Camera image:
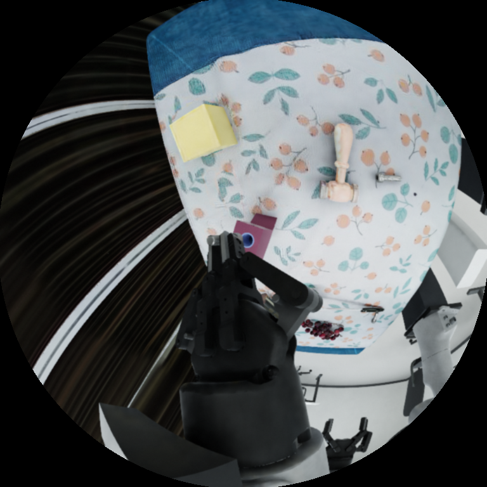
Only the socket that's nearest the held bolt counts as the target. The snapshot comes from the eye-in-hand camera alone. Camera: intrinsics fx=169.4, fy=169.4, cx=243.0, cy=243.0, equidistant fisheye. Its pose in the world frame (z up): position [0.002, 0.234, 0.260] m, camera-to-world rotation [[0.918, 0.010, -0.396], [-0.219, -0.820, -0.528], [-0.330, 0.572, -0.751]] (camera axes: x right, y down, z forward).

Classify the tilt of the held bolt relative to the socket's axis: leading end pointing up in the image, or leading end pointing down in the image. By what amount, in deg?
down, 1°
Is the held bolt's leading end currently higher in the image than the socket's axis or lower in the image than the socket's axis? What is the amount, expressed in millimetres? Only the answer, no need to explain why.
higher, 1.6 mm
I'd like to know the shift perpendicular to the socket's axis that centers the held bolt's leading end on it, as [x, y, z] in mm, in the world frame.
[-5.6, -1.7, 1.0]
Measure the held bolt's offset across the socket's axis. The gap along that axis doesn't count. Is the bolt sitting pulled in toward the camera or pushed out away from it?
Pulled in toward the camera, 5.8 mm.
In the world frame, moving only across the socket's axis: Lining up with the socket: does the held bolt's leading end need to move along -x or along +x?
-x
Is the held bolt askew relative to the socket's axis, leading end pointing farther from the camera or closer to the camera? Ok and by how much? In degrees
closer, 5°
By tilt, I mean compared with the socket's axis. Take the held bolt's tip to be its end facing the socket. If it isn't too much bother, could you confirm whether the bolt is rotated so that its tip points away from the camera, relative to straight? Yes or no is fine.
No
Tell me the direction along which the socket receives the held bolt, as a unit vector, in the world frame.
[0.00, -0.53, -0.85]
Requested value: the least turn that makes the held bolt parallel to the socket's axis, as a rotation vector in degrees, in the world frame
[1, 4, -3]
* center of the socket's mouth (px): (246, 240)
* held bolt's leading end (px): (237, 239)
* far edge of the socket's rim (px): (241, 240)
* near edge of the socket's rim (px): (252, 239)
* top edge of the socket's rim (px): (246, 234)
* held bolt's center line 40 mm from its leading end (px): (216, 240)
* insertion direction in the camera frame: [0.40, -0.05, 0.92]
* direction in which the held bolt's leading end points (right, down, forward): [0.48, -0.03, 0.88]
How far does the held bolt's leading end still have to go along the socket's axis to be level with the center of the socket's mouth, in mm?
Hard to tell from this far: about 21 to 46 mm. A closer look would help.
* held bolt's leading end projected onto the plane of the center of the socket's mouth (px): (250, 238)
